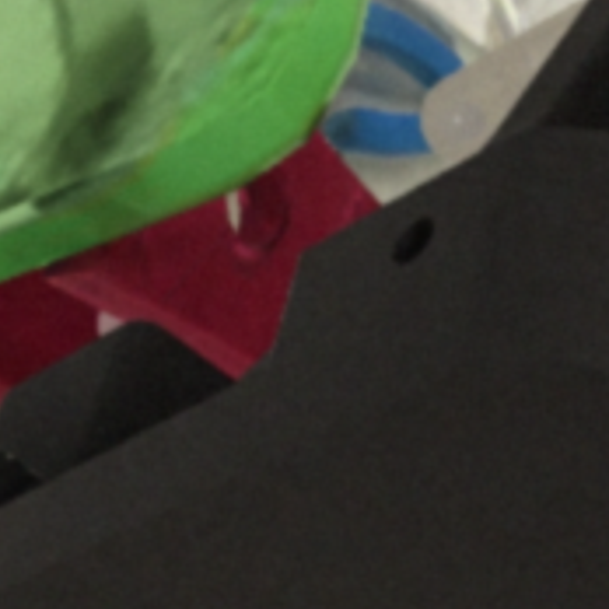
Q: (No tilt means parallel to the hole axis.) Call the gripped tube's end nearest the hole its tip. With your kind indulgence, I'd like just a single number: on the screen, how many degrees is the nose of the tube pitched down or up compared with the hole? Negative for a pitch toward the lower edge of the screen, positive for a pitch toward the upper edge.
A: -15°

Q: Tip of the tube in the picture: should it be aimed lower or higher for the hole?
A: higher

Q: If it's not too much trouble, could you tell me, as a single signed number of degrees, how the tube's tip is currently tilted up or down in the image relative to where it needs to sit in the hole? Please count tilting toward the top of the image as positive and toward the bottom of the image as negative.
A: -15°

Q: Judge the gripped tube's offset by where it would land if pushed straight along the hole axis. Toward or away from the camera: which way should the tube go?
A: Away from the camera

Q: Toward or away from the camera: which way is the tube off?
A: Toward the camera

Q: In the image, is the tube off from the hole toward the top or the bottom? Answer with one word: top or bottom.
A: top
